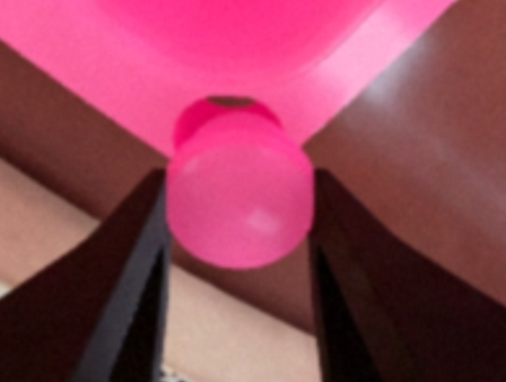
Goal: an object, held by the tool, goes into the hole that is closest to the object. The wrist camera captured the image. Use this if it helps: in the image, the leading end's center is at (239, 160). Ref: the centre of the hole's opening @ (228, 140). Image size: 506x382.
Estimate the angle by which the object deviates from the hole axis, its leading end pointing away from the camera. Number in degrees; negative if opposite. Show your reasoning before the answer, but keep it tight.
If it were straight, the object would be seen about 38° from end-on
It's seen about 28° from end-on
Its back end leans 38 - 28 = 10° closer to the camera, so its leading end points farther from the camera
=> 10
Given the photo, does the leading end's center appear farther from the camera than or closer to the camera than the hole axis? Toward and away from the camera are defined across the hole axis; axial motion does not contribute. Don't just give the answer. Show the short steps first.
Leading end at (239, 160), hole at (228, 140)
Gap along the axis ≈ 3.3 mm
Pushed straight in, it lands at (239, 150)
Its miss has a component of 10.4 px farther from the camera
Scale that way ≈ 3.74 px/mm
Offset = 10.4 / 3.74 = 2.8 mm
=> Farther
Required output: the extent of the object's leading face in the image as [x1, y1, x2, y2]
[187, 112, 291, 204]
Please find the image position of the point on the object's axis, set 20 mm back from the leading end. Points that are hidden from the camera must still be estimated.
(239, 210)
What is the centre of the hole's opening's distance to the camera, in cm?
13.1 cm
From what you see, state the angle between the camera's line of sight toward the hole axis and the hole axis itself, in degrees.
36°
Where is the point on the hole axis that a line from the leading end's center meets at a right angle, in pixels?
(228, 149)
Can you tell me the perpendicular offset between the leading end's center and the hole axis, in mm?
3.7 mm
